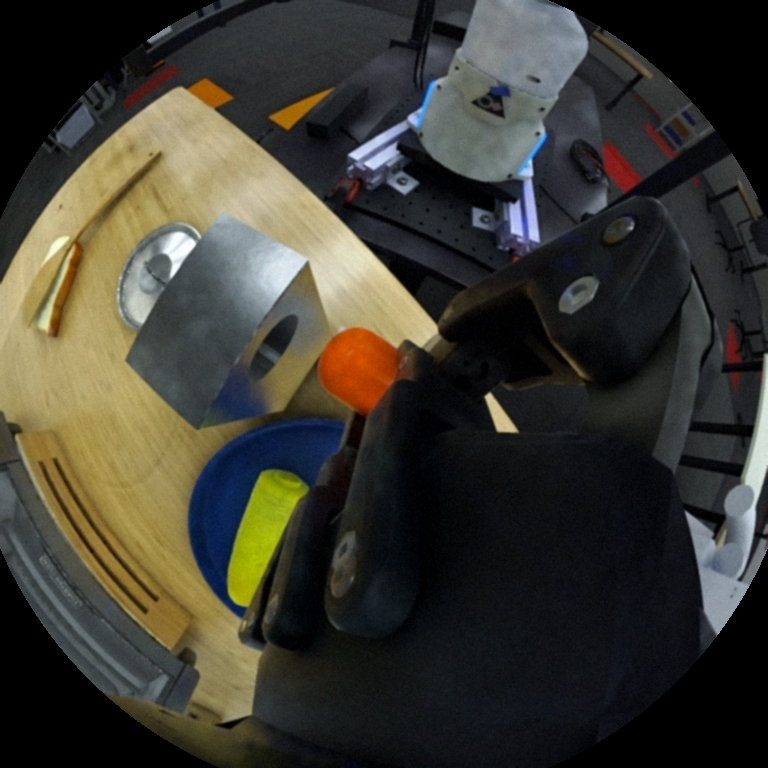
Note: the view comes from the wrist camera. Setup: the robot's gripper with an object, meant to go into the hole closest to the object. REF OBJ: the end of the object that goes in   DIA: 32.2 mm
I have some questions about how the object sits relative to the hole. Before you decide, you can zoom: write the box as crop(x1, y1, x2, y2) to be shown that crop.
crop(190, 240, 400, 450)
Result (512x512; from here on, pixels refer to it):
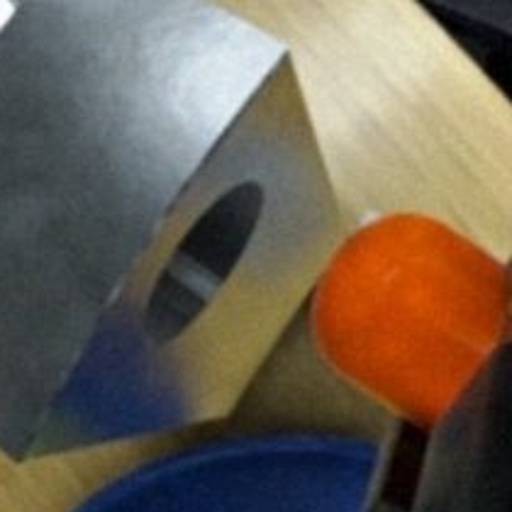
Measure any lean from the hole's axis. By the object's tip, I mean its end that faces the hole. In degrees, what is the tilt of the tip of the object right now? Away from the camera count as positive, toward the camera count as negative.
-2°
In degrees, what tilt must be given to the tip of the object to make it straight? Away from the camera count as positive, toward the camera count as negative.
+2°
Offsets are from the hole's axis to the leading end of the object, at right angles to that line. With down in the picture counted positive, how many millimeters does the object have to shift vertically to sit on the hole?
13.8 mm
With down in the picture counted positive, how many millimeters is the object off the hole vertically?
-13.8 mm
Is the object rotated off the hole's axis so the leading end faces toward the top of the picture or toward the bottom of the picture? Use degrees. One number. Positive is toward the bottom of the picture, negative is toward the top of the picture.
0
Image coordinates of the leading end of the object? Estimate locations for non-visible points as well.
[332, 259]
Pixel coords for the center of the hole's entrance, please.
[204, 265]
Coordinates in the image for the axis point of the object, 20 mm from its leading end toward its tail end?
[426, 322]
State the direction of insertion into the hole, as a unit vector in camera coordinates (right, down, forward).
[-0.83, -0.55, -0.07]
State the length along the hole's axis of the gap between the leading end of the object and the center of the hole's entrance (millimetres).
20.0
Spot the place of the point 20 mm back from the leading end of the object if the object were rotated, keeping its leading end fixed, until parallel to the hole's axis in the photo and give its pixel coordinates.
[427, 322]
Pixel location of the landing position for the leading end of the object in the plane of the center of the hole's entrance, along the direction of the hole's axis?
[243, 199]
